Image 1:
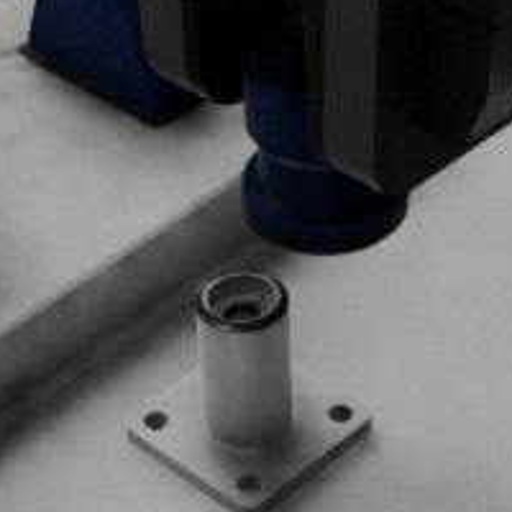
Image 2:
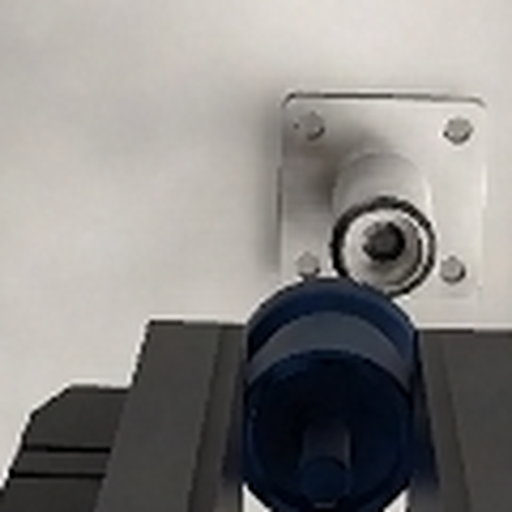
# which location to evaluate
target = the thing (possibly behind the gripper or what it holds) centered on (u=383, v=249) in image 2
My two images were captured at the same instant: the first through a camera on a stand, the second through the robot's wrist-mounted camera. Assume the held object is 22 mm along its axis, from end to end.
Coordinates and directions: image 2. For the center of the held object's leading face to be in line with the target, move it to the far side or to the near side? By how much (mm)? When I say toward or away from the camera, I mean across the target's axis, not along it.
6.7 mm to the near side
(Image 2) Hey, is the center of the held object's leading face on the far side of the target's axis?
Yes
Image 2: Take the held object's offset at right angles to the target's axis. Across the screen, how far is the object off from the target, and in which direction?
4.1 mm to the left
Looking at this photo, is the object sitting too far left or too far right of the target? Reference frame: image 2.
It's sitting too far left.
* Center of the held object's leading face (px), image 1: [324, 206]
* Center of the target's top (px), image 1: [241, 297]
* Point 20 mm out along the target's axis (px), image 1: [230, 107]
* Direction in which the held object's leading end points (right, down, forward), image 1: [0.03, 0.69, 0.72]
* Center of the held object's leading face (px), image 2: [329, 365]
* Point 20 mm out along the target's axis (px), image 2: [386, 333]
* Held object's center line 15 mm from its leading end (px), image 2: [326, 442]
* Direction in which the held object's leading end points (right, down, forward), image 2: [0.00, -0.23, 0.97]
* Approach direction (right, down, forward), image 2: [0.00, -0.22, 0.98]
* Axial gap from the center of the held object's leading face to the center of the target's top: 8.1 mm
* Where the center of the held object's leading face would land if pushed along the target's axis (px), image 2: [331, 330]
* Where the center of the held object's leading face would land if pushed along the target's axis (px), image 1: [325, 278]
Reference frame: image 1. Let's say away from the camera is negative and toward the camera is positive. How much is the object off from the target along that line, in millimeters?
-2.1 mm
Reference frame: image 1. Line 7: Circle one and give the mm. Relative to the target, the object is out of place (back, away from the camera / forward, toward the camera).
Back, away from the camera, 2.1 mm
